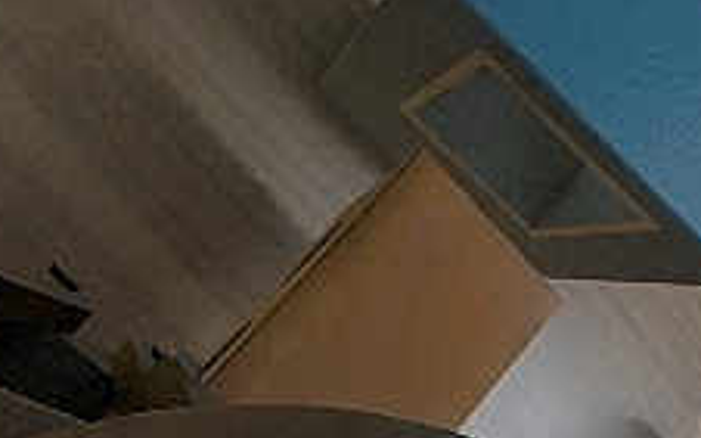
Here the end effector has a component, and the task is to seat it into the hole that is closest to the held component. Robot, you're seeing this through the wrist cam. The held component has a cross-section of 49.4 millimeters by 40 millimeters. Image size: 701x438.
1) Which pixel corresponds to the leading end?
(444, 249)
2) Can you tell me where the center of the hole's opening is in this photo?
(513, 160)
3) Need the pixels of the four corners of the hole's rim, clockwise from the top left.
(409, 112), (485, 63), (642, 220), (533, 229)
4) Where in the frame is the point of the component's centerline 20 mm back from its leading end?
(385, 316)
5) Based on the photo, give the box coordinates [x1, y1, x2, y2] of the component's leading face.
[344, 144, 567, 325]
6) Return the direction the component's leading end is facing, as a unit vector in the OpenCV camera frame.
[0.64, -0.74, 0.20]
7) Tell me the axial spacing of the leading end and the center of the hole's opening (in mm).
24
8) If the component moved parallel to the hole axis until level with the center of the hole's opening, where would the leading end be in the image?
(514, 160)
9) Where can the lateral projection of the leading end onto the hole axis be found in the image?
(442, 248)
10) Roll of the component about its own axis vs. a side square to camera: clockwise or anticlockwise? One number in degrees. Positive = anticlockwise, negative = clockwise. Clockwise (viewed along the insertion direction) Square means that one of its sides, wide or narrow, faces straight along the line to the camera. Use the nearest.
-10.5
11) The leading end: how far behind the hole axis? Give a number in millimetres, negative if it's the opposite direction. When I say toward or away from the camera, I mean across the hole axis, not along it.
-1
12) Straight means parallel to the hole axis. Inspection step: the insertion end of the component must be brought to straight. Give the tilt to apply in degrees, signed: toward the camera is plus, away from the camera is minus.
12.5°
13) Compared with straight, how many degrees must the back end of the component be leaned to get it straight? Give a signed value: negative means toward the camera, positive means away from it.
+12.5°
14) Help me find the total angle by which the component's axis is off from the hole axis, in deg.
12.7
